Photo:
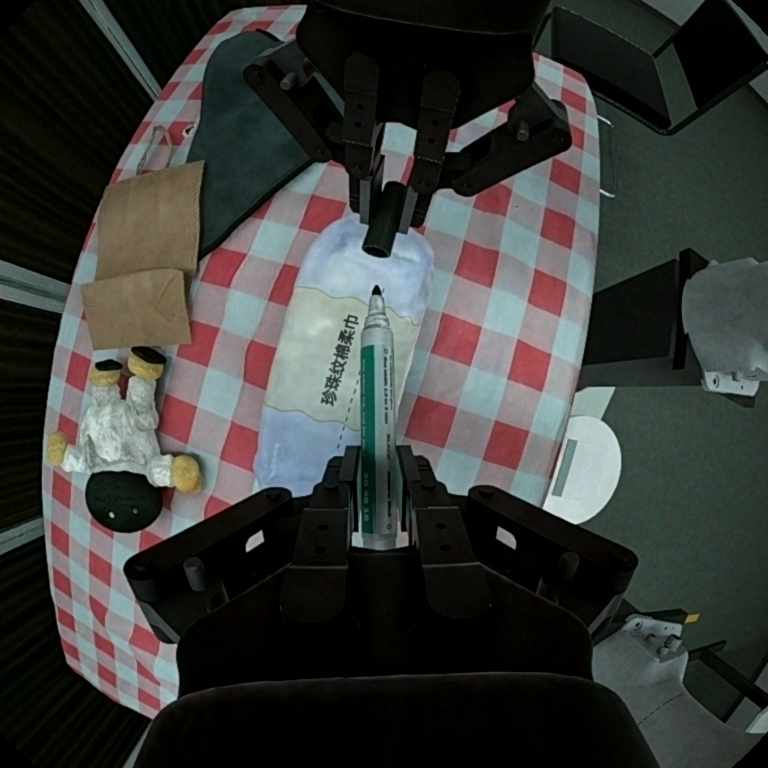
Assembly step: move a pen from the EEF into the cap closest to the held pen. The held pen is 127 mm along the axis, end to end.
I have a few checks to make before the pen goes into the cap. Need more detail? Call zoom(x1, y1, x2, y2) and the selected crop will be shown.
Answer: zoom(330, 210, 450, 330)
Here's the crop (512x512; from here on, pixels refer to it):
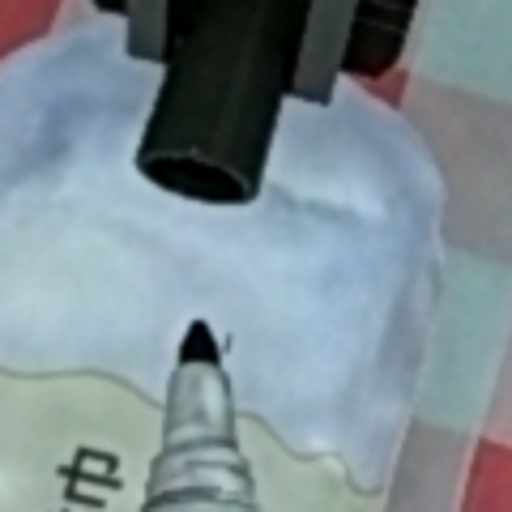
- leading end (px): (198, 321)
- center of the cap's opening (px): (195, 179)
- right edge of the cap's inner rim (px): (244, 193)
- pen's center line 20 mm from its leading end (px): (200, 472)
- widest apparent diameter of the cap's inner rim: 101 px
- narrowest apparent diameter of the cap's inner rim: 35 px
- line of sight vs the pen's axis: 60 degrees
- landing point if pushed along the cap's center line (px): (241, 176)
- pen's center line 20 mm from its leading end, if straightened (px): (153, 478)
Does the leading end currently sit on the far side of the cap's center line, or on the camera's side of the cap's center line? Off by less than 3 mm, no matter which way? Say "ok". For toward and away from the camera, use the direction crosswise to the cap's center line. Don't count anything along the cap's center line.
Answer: camera's side
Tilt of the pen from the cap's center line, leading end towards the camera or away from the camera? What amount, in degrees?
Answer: away, 16 degrees
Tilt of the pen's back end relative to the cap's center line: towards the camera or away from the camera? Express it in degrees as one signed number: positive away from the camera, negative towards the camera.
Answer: -16
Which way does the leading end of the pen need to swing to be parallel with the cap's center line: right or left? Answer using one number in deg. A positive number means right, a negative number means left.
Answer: 14
